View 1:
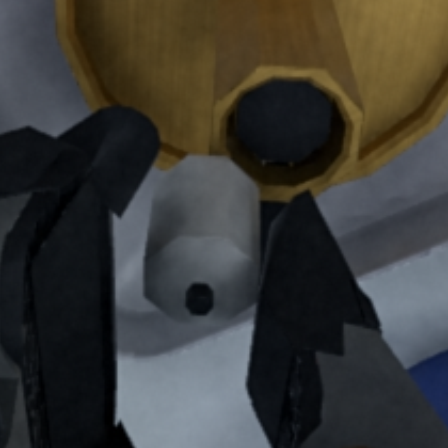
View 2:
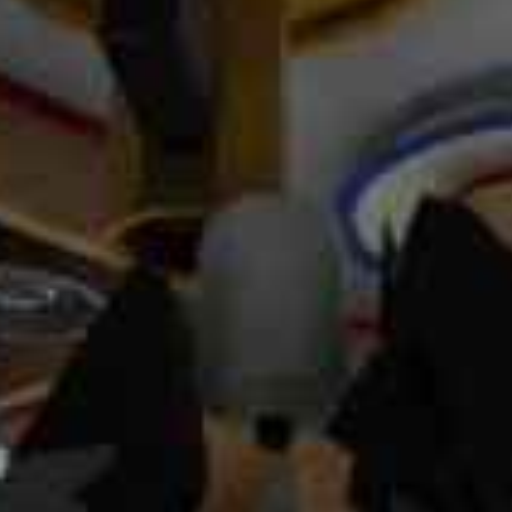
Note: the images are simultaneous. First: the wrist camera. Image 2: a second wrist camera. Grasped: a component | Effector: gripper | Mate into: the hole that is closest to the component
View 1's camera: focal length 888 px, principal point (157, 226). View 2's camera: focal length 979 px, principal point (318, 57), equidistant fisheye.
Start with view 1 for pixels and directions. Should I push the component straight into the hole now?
No. Swing the component's tail end 4.9° toward the camera, pivoting on its leading end. Move the component 12.3 mm right and 8.5 mm toward the camera. Then guide it straight in.
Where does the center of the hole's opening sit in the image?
(285, 137)
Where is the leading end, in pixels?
(206, 192)
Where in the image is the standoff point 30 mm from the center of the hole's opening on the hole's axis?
(295, 244)
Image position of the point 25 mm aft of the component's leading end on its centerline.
(199, 297)
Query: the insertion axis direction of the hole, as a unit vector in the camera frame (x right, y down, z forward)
[0.08, -0.53, 0.84]
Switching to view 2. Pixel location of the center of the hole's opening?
(194, 250)
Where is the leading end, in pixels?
(275, 225)
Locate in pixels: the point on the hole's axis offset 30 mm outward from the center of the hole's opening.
(186, 483)
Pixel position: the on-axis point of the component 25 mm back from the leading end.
(273, 429)
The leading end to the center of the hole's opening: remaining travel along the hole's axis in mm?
1.6 mm
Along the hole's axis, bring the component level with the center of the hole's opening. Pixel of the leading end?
(275, 212)
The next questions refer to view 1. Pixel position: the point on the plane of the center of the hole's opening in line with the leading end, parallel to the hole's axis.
(206, 187)
